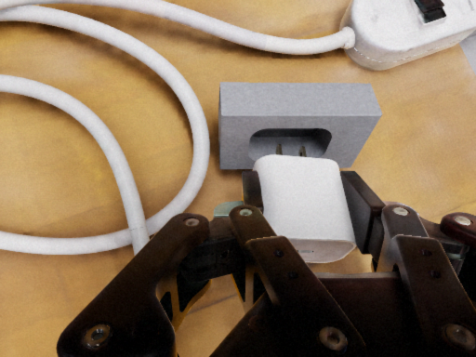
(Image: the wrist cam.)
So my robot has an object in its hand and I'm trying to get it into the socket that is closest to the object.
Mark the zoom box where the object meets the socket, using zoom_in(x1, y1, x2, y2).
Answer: zoom_in(190, 90, 420, 320)
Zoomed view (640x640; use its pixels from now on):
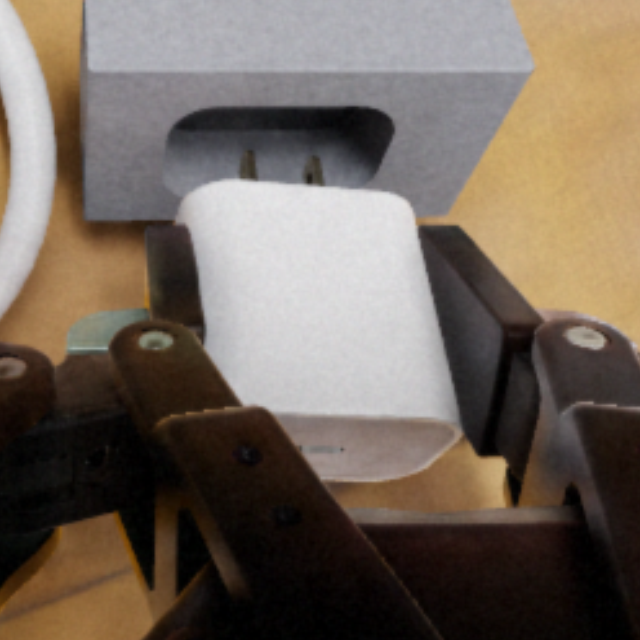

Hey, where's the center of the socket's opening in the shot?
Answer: (275, 155)

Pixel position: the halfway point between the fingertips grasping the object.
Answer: (295, 271)

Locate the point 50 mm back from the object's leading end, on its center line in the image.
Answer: (311, 403)

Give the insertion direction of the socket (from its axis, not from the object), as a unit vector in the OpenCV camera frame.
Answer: [-0.06, -0.84, 0.54]

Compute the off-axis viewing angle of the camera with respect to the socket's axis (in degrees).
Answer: 53°

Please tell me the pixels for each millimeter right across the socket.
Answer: 5.3

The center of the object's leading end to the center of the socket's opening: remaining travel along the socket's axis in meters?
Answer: 0.0004 m

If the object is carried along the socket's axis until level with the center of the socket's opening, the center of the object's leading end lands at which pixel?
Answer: (277, 157)

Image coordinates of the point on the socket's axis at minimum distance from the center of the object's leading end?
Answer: (275, 157)

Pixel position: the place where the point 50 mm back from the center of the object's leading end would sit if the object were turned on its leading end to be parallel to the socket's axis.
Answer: (321, 405)

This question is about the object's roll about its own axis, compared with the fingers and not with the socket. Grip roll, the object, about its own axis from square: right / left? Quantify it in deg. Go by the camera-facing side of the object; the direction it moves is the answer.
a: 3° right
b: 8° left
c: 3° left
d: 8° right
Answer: d

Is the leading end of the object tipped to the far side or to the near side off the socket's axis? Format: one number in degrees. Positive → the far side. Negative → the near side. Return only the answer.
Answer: +1

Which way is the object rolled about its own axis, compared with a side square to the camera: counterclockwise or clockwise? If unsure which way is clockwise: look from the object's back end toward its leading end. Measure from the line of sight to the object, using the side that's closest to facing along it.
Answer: Clockwise

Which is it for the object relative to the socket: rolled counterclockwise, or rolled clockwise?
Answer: Clockwise

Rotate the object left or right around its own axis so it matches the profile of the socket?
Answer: Left

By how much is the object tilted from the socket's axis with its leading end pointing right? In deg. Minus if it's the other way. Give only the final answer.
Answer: +2

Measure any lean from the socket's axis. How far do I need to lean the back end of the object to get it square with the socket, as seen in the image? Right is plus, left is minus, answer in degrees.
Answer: 2°

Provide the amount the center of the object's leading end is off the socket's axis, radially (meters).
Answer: 0.0007 m
